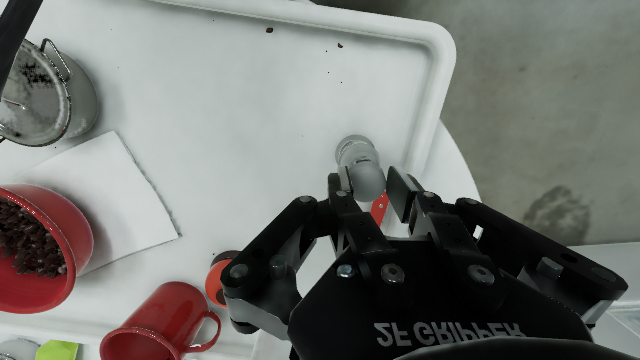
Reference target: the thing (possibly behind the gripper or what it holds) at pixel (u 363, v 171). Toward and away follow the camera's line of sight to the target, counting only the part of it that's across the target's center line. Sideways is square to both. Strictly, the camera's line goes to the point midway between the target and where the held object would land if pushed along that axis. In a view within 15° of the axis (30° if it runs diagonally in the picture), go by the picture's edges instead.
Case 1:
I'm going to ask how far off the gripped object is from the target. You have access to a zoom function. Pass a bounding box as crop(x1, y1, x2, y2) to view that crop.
crop(300, 110, 400, 210)
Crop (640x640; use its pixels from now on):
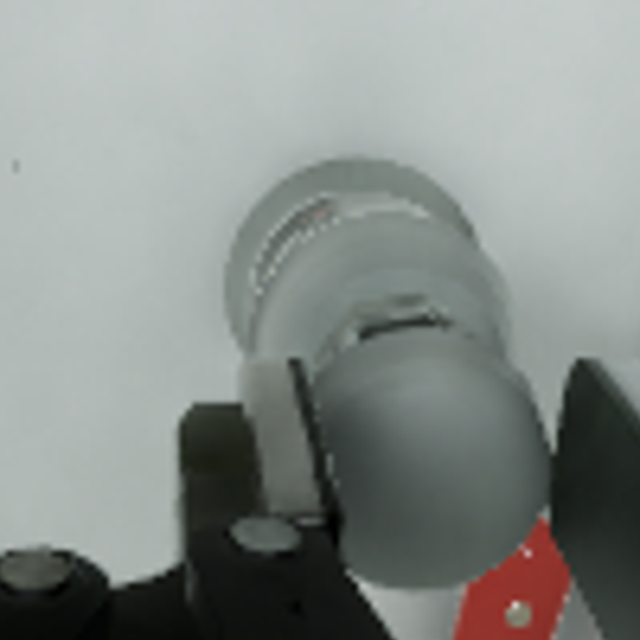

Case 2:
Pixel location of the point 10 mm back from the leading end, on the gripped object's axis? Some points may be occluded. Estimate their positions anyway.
(429, 489)

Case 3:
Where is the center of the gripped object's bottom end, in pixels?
(412, 453)

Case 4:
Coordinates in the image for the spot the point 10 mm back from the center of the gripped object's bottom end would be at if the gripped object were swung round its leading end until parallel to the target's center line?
(424, 481)

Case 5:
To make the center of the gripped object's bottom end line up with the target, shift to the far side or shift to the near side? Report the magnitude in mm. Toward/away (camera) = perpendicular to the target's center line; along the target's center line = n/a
3 mm to the far side

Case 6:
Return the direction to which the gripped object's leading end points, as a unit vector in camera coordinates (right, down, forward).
[-0.02, -0.39, 0.92]

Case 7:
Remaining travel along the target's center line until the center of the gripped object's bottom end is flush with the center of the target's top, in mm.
Unclear at this size: probably 22 to 44 mm. A closer look would help.

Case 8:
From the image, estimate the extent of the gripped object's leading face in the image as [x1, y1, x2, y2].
[281, 328, 542, 570]

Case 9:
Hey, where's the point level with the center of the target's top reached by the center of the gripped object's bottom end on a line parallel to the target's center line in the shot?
(380, 381)

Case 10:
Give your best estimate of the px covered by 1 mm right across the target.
7.7
